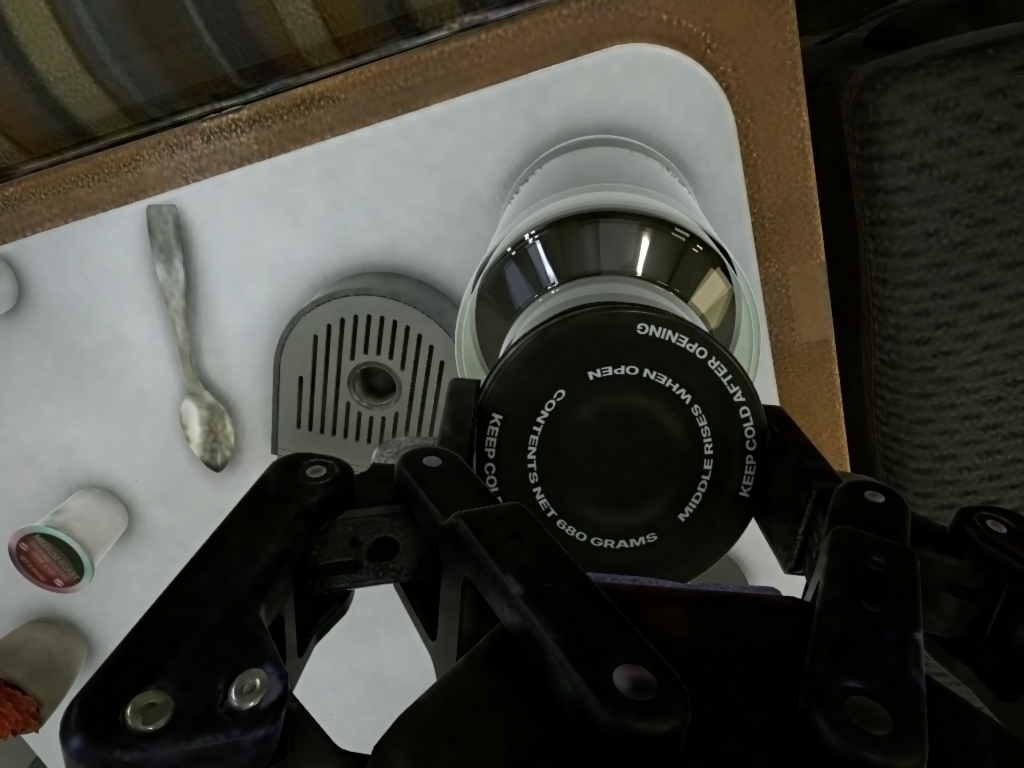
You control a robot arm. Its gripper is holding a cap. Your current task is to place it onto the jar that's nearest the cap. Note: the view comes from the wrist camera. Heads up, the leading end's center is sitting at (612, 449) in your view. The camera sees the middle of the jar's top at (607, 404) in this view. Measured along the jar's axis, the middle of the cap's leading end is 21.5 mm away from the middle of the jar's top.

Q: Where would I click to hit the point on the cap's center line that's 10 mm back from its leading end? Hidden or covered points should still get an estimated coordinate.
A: (621, 459)
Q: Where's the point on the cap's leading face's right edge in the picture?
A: (757, 436)
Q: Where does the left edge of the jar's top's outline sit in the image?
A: (491, 410)
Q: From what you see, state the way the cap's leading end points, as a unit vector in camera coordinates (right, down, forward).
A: [-0.04, -0.13, 0.99]
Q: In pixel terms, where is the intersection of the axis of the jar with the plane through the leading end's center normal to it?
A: (609, 447)
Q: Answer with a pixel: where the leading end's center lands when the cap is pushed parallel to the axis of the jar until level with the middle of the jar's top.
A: (610, 405)
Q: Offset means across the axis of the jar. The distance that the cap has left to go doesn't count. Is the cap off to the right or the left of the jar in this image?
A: The right
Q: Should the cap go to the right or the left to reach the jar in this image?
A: The left
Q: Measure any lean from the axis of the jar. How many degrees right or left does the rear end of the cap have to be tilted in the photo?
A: 9° left.
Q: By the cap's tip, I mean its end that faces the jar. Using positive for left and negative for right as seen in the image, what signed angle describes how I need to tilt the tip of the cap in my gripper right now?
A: -9°
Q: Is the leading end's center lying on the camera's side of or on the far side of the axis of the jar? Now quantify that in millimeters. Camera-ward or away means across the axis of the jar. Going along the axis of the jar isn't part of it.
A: far side, 0.4 mm
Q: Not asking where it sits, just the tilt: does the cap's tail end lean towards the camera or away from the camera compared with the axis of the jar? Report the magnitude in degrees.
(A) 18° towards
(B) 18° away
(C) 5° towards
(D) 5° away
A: A
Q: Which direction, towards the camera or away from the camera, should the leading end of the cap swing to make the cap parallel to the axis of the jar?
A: towards
